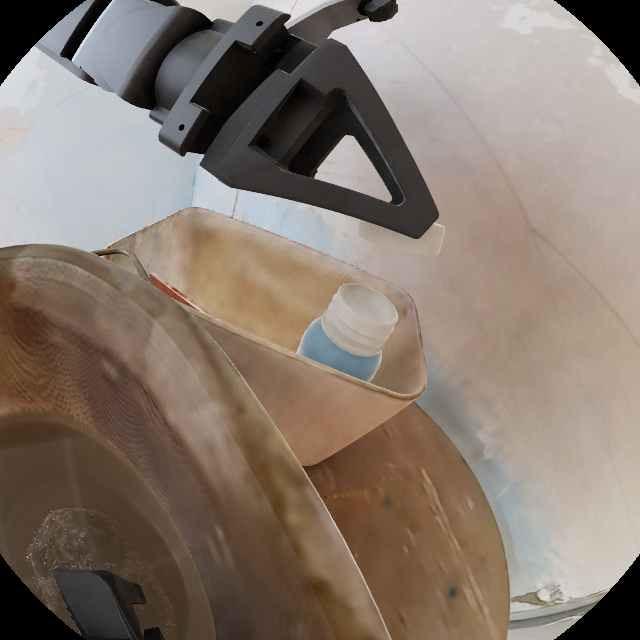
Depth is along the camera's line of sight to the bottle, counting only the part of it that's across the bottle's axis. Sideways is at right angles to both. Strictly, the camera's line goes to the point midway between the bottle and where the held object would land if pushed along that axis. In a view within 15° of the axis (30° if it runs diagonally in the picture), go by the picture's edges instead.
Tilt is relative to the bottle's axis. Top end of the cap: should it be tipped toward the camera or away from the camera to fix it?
toward
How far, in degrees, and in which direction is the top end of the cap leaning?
15° to the left
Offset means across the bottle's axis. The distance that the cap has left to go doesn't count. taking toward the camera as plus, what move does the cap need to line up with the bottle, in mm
+5.5 mm
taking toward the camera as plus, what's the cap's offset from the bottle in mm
-5.5 mm
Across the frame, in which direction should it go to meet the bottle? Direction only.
right
